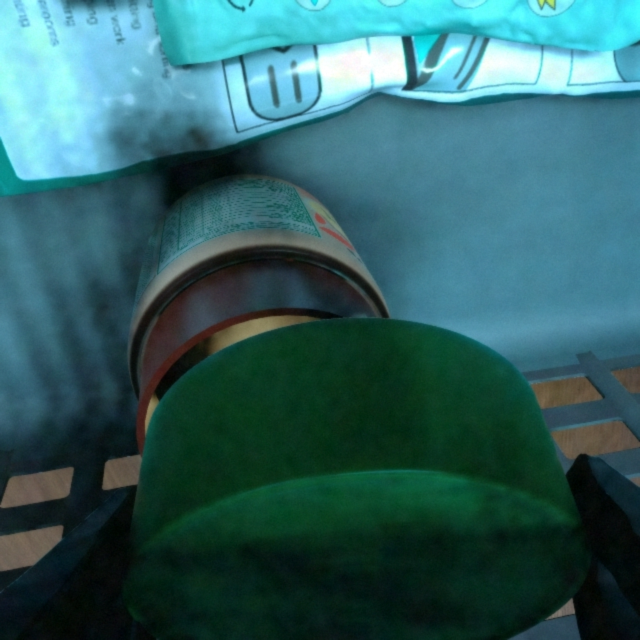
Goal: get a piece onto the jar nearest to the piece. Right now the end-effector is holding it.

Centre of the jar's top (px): (279, 428)
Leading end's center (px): (344, 458)
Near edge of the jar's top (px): (246, 311)
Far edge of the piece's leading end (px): (366, 546)
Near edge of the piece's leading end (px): (309, 320)
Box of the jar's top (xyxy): [136, 307, 412, 524]
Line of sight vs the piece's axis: 56°
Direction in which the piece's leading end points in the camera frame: [-0.05, -0.68, 0.73]
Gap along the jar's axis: 24.1 mm
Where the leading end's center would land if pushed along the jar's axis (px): (318, 377)

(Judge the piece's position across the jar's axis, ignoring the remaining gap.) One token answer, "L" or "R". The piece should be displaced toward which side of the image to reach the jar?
L

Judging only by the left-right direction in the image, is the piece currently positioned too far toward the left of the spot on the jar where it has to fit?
No

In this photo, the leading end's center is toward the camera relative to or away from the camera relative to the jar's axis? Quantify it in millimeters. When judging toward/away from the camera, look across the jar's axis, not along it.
10.5 mm toward

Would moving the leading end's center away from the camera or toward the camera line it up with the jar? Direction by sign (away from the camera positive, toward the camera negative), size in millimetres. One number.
10.5

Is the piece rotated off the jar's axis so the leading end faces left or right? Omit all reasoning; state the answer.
Right

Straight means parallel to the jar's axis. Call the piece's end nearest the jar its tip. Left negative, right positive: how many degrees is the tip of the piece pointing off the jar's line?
10°

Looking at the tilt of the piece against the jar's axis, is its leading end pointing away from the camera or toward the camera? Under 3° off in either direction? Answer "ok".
Toward

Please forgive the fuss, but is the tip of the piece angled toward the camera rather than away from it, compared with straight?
Yes
